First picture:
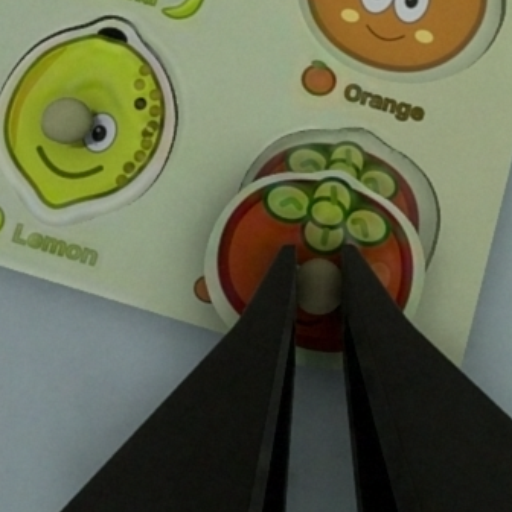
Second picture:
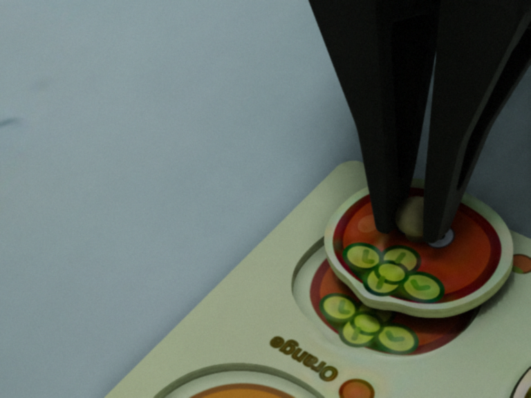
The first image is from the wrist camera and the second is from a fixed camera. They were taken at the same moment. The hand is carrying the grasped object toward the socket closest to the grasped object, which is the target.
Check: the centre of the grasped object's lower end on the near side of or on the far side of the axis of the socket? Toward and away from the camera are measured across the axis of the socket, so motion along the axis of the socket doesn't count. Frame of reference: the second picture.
Far side
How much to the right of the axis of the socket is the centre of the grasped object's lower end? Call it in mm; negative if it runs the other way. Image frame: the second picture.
+9.7
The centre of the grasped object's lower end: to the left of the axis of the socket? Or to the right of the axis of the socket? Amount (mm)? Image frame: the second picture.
9.7 mm right
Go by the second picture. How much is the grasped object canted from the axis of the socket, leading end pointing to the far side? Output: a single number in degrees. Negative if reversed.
+1
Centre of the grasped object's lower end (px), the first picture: (314,262)
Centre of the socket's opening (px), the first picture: (337,218)
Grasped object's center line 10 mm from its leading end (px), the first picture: (314,271)
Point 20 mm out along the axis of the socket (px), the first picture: (343,229)
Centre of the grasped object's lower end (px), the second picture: (417,250)
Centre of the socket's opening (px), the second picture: (386,285)
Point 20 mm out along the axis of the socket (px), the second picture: (381,237)
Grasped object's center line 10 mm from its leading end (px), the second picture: (416,227)
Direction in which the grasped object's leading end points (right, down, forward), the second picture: [0.13, 0.69, 0.72]
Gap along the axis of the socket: 5.6 mm
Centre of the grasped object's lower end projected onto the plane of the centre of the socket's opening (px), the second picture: (418,263)
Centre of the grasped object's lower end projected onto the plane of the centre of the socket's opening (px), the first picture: (313,258)
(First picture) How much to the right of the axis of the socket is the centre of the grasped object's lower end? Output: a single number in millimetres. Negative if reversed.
-6.2
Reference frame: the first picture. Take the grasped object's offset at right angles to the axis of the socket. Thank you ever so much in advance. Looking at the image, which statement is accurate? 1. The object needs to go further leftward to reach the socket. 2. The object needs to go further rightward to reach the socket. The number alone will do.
2
